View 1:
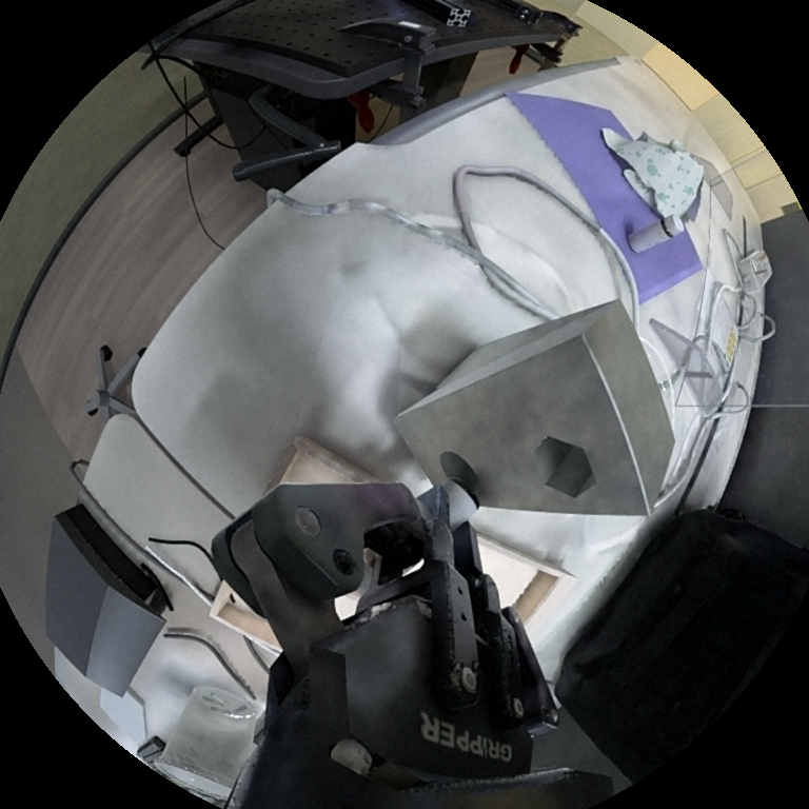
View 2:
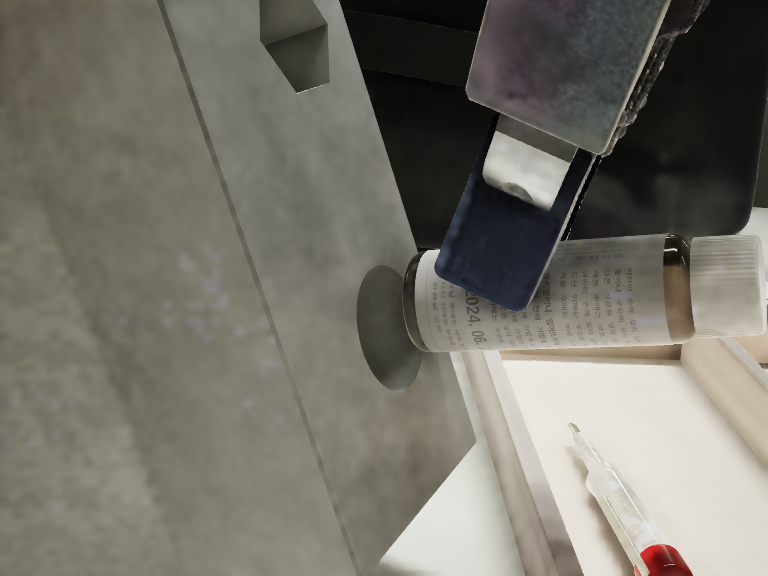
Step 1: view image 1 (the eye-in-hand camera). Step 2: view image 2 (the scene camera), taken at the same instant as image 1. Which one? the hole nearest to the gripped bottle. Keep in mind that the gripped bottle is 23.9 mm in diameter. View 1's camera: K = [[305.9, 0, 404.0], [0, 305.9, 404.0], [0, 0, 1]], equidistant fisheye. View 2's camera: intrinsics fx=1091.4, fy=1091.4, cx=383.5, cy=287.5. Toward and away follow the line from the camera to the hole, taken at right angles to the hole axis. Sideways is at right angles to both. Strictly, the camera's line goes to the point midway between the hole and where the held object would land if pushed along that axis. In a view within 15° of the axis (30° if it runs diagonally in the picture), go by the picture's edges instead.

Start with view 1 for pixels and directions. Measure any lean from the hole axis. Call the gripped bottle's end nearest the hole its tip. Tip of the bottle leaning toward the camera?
Yes

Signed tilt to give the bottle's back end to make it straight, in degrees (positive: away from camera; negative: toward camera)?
-10°

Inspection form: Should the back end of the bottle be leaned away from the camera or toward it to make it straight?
The back end should be leaned 10° toward the camera.

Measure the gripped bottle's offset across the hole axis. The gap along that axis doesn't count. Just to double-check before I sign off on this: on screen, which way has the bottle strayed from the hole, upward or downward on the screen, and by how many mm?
Downward, 10 mm

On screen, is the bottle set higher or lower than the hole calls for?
lower

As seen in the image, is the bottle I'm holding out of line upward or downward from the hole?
downward
